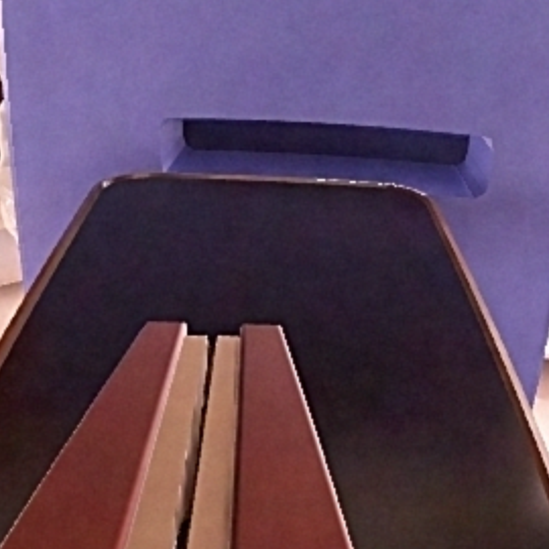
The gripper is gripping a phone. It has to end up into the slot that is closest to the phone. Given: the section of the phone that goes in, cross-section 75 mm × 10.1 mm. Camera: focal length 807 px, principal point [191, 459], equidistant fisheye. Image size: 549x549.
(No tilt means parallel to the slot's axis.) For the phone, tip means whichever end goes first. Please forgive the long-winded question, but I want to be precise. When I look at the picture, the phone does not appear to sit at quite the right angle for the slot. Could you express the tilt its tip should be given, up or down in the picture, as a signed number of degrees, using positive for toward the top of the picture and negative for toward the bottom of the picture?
-3°

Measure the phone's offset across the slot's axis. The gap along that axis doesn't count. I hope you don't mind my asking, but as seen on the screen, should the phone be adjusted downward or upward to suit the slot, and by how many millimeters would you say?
Upward, 6.3 mm

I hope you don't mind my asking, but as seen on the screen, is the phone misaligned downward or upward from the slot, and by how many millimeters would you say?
Downward, 6.3 mm

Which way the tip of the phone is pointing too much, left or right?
It points too much to the left.

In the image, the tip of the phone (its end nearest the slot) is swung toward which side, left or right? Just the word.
left
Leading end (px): [263, 193]
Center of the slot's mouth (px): [326, 154]
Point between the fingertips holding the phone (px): [211, 449]
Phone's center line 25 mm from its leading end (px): [261, 234]
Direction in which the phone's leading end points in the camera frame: [0.09, -0.61, 0.78]
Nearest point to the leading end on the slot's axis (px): [325, 171]
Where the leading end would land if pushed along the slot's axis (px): [268, 175]
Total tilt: 4°
